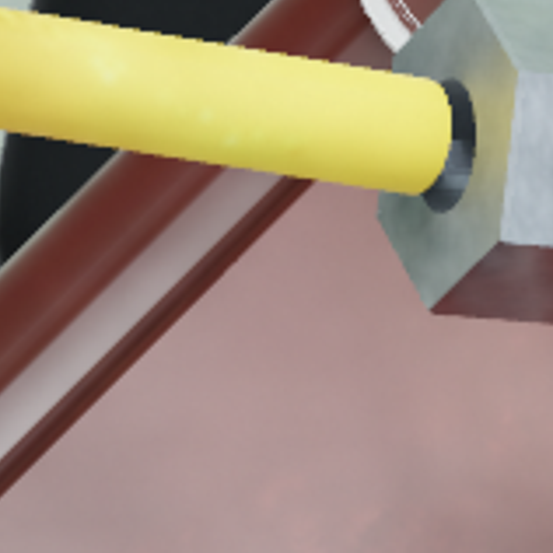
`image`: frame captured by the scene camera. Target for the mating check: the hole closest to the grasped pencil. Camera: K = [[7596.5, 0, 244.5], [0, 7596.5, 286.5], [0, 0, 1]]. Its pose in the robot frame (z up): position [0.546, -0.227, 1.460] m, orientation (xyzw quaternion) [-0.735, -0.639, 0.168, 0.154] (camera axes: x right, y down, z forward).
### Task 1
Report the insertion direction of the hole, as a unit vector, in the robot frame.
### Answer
[0.00, 0.89, -0.45]

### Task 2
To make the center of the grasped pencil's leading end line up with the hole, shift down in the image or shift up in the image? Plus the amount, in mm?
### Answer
down, 1 mm

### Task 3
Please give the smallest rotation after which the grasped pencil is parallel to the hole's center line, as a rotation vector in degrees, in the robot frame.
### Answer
[9, -1, -1]

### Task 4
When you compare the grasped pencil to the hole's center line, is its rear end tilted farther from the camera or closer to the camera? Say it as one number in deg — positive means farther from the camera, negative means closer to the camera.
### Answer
-8.1

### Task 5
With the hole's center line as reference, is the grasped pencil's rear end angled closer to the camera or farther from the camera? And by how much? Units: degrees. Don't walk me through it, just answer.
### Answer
closer, 8.1°

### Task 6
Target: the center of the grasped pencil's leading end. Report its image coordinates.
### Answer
[417, 136]

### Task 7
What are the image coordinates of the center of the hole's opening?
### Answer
[445, 145]

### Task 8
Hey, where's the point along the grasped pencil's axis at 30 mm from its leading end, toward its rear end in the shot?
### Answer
[103, 85]

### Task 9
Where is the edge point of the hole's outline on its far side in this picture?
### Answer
[416, 142]

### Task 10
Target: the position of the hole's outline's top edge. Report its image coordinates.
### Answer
[452, 78]

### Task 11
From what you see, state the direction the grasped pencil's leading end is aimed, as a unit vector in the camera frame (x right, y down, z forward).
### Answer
[0.83, 0.12, 0.54]

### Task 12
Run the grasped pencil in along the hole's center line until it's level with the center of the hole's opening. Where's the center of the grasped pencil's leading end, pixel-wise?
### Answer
[447, 139]

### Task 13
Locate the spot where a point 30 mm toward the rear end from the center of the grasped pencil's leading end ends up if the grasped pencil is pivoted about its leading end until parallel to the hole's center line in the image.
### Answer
[76, 104]

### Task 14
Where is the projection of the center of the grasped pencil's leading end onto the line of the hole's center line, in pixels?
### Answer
[416, 142]
